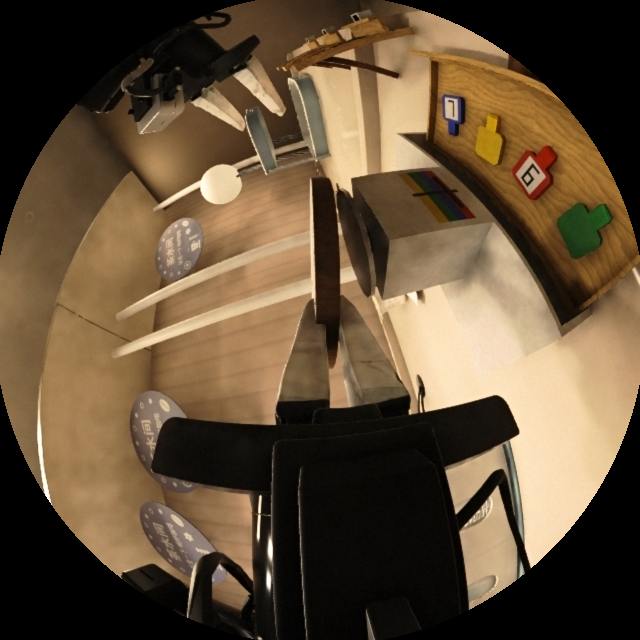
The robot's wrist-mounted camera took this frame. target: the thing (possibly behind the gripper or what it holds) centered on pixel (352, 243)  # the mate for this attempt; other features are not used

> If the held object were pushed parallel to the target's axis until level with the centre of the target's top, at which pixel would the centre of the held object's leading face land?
(356, 265)
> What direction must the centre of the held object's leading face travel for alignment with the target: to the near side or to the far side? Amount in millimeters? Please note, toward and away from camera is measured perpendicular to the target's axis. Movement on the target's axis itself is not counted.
Hard to tell from this view: somewhere between 24.0 mm to the near side and 7.0 mm to the near side. A closer look or another angle would help.
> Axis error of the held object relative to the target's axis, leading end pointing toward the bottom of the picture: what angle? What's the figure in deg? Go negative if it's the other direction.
15
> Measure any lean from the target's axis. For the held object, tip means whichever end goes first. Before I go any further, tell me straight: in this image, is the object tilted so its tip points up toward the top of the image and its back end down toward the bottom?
No
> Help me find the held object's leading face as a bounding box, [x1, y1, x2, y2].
[321, 178, 340, 368]
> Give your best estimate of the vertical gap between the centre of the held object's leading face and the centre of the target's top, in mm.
21.8 mm
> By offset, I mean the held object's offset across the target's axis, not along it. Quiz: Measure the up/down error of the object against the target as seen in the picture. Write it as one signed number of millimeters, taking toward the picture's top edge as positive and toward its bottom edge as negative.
-15.7 mm
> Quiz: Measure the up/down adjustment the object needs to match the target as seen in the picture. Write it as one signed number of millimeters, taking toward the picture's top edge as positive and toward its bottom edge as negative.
+15.7 mm
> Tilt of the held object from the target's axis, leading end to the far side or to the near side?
Far side
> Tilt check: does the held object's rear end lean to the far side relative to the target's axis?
No
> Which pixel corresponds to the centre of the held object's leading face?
(327, 273)
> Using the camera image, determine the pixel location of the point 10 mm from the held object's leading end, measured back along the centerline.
(313, 273)
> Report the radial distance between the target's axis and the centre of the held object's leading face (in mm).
18.9 mm
